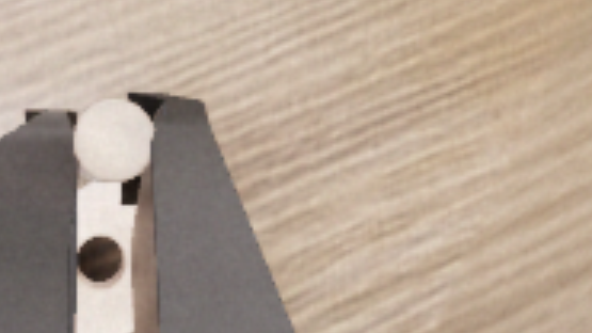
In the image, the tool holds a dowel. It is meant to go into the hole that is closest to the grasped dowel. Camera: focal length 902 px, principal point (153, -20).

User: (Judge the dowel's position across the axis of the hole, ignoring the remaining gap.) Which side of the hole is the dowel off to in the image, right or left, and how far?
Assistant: Left, 1.1 mm

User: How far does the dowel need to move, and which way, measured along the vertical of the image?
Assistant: 18.6 mm toward the bottom

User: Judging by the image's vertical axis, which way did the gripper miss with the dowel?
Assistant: Up

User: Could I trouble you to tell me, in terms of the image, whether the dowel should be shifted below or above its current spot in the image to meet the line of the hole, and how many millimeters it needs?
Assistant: Below, 18.6 mm
